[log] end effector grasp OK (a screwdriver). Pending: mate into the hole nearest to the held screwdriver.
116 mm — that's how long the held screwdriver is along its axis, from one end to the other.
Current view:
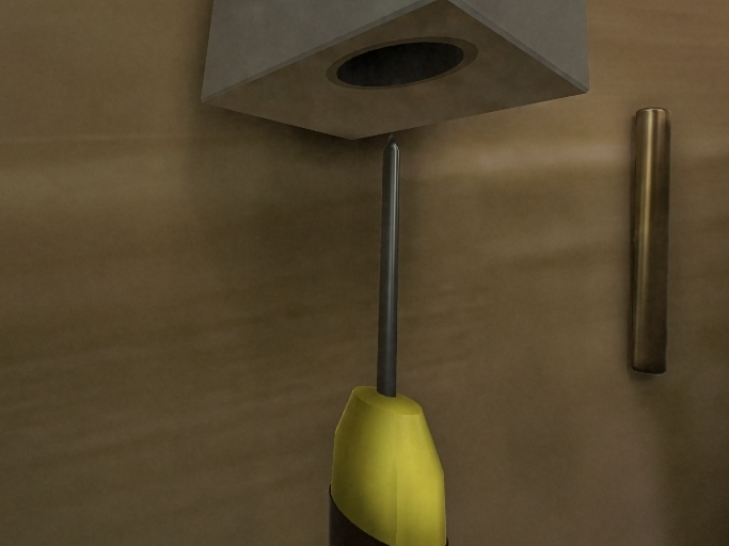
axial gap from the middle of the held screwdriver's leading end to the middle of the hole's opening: 8.8 mm
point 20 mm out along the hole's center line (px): (388, 232)
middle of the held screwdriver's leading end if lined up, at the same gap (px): (392, 137)
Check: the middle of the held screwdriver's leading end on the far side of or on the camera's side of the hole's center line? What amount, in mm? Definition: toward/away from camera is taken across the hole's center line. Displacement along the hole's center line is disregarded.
camera's side, 2.3 mm
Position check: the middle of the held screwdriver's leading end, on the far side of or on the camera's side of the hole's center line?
camera's side
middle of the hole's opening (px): (396, 67)
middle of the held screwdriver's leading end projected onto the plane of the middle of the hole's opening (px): (394, 59)
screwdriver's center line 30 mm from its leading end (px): (385, 427)
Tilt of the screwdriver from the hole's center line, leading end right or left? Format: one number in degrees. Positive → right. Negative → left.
-1
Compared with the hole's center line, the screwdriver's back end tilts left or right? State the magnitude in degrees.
right, 1°
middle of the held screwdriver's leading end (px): (391, 132)
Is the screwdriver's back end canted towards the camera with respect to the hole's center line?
yes
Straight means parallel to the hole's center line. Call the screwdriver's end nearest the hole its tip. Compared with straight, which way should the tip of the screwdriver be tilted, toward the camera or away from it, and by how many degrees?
Toward the camera, 3°
